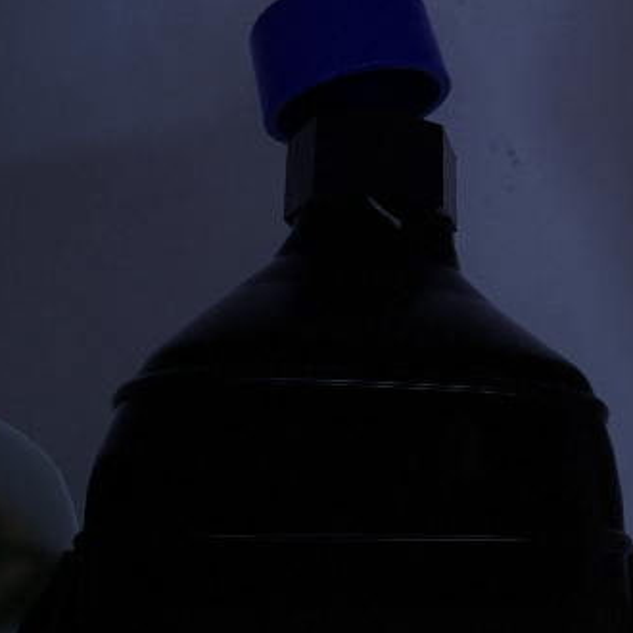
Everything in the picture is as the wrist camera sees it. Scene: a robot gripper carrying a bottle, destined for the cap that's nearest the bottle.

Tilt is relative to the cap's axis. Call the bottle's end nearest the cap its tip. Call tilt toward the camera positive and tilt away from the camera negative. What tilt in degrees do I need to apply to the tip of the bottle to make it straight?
+9°

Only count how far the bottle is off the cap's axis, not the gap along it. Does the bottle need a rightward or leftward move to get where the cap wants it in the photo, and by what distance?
Leftward, 0.6 mm

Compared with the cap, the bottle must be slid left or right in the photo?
Left

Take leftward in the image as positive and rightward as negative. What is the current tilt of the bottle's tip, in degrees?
-15°

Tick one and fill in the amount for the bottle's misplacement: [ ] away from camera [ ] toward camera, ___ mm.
Toward camera, 5.7 mm

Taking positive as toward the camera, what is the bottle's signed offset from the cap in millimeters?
+5.7 mm
